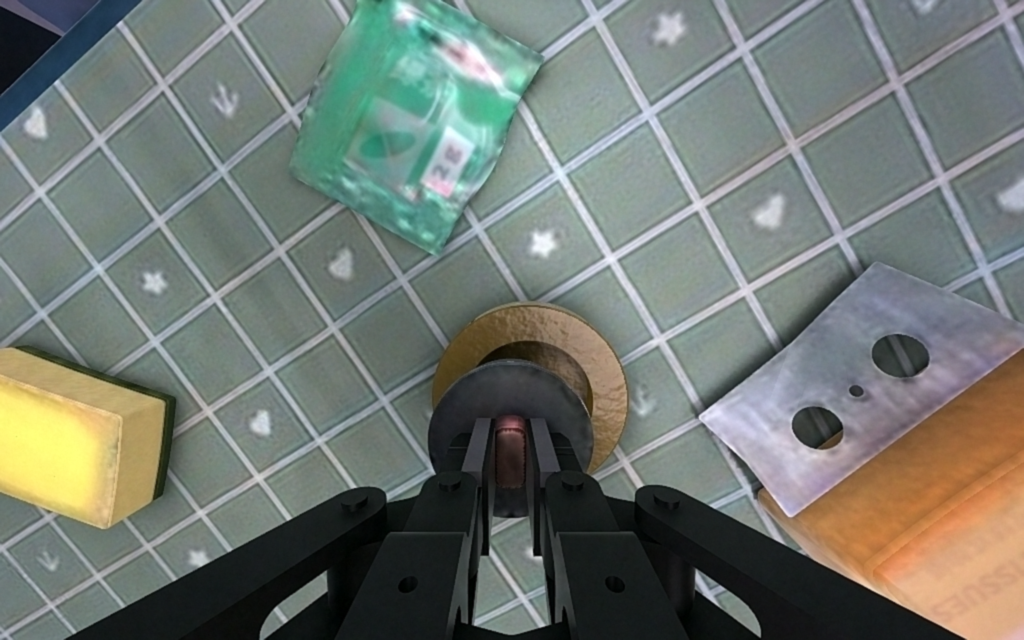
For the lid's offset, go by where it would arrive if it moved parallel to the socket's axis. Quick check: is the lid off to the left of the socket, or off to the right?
It's off to the left.
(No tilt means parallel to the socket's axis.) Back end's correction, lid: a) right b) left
b
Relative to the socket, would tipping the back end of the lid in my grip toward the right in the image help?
No
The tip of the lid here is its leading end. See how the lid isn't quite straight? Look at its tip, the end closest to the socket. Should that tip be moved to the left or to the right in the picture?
Right
